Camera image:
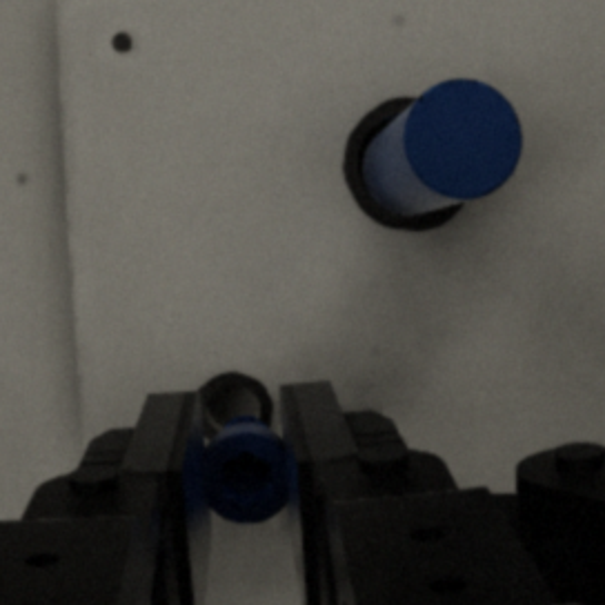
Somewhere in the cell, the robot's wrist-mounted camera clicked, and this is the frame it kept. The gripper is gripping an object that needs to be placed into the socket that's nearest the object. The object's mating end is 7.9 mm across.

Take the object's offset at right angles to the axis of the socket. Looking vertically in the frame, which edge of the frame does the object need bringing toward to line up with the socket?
The top edge
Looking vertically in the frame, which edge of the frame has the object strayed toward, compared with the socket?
The bottom edge
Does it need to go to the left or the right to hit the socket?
left
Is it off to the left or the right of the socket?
right
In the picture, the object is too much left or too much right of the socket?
Too much right
